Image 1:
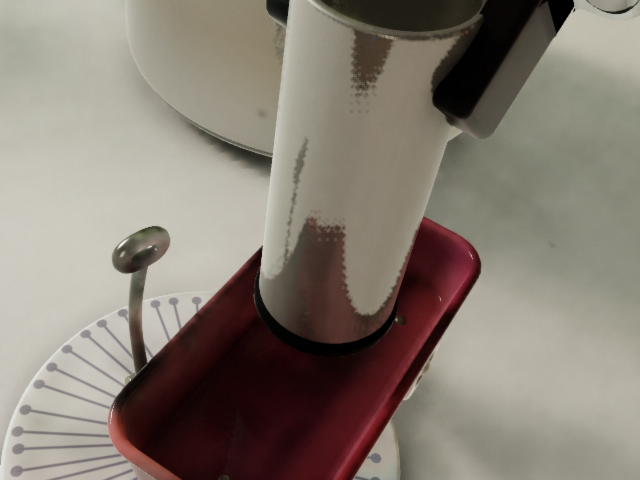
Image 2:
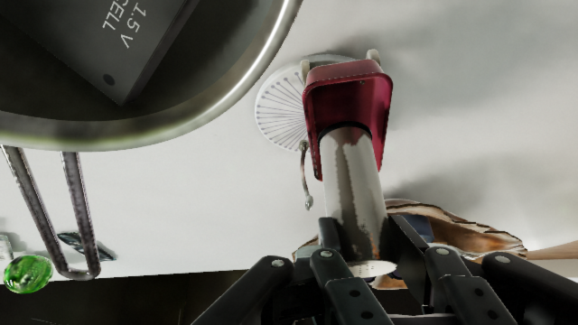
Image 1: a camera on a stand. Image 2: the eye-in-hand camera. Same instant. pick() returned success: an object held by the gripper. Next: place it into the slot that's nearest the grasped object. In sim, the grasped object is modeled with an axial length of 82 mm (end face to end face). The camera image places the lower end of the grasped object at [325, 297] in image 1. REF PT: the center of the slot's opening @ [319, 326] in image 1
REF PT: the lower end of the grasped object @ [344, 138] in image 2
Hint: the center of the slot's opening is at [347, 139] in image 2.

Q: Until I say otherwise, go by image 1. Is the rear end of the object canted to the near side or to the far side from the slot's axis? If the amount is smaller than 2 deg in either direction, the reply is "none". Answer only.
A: none
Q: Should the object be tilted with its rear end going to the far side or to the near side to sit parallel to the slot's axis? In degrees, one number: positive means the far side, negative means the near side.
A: 1
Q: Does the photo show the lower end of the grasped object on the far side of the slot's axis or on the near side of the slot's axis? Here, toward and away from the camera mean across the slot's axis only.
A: far side
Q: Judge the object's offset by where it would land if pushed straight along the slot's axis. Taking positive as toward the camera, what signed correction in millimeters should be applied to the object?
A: +6 mm
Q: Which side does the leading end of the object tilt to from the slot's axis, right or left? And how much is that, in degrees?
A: right, 1 deg
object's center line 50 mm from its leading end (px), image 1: [360, 135]
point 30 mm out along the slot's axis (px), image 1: [340, 239]
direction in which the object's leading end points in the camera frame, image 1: [-0.13, 0.67, 0.73]
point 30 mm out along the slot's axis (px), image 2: [354, 177]
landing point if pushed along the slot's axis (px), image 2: [343, 134]
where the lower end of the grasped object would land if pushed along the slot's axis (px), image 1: [323, 306]
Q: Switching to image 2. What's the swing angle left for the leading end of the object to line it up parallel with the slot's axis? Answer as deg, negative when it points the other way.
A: 1
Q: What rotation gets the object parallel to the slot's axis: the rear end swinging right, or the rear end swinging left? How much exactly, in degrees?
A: right, 1 deg
